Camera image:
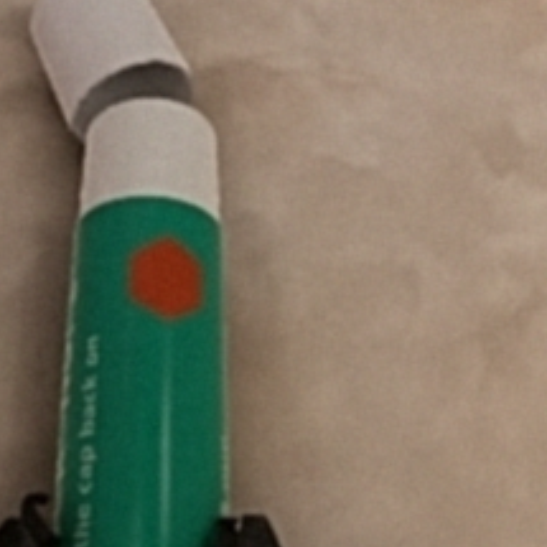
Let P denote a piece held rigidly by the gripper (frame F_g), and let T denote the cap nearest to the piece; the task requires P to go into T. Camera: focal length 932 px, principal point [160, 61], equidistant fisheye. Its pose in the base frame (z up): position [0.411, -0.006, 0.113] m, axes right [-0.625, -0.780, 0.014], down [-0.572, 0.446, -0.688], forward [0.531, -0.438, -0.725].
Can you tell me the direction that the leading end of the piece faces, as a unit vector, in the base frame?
[0.77, -0.64, 0.02]

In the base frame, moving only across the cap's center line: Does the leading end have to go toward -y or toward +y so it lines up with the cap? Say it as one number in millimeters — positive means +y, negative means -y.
-0.3

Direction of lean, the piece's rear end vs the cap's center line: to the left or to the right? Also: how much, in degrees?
left, 22°

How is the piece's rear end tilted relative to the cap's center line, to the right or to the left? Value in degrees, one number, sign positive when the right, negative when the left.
-22

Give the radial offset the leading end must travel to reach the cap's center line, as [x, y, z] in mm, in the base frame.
[-0.1, -0.3, -1.8]

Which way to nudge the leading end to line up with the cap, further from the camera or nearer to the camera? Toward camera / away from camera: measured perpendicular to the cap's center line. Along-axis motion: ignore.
further

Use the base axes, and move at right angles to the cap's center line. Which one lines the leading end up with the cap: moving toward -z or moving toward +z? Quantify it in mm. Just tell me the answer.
-z, 1.8 mm
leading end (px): [151, 138]
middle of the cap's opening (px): [134, 108]
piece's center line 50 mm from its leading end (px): [142, 492]
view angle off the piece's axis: 52°
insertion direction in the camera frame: [-0.37, -0.68, 0.63]
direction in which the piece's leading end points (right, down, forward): [0.01, -0.74, 0.67]
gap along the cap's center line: 7.5 mm
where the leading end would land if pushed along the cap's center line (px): [132, 100]
